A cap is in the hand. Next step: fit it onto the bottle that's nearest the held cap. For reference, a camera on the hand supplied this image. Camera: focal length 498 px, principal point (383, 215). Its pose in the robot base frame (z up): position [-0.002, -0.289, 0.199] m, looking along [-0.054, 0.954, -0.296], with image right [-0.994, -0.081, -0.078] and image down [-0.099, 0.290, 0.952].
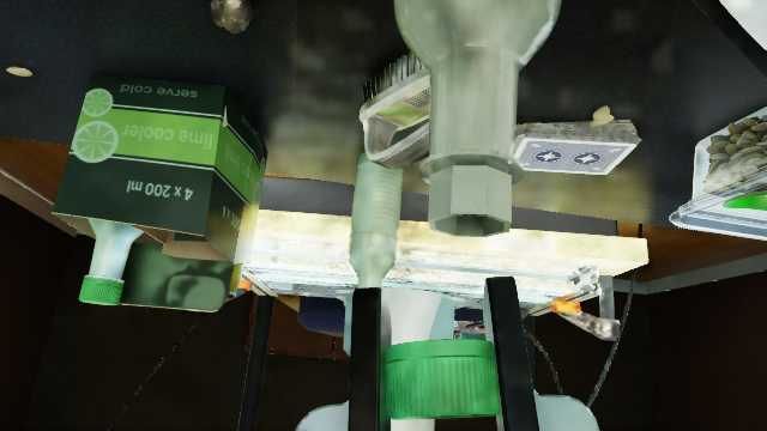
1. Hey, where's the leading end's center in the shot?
(438, 346)
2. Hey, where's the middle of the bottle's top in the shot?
(469, 226)
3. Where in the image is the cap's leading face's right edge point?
(493, 343)
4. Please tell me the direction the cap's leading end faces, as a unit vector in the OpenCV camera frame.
[-0.04, -0.93, 0.37]
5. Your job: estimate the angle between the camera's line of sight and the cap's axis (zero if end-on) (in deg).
83°
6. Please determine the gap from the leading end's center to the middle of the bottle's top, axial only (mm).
29.2 mm
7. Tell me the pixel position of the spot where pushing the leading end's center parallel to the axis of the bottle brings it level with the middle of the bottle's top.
(443, 229)
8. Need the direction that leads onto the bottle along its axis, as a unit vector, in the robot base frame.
[0.00, 0.00, -1.00]
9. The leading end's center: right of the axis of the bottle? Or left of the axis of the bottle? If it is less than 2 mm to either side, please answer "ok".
Left
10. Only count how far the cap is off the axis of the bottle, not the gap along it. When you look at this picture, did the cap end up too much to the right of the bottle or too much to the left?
left
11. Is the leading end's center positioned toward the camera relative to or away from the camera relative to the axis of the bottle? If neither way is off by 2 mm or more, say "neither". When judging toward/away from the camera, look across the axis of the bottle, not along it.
Away
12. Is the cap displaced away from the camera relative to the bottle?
Yes
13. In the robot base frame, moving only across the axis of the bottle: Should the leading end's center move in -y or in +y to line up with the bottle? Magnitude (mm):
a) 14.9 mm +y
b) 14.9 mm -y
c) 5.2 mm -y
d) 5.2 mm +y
c
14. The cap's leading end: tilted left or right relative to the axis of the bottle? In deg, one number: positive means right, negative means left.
-7
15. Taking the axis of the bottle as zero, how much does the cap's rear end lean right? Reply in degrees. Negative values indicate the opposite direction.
+7
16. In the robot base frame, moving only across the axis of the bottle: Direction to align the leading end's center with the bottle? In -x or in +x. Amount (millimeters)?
-x, 5.3 mm
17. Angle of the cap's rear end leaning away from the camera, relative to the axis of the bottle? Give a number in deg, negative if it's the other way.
-4
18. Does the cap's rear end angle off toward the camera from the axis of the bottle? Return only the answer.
Yes
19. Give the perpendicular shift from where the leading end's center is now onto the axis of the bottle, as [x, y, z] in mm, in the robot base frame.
[-5.3, -5.2, 0.0]
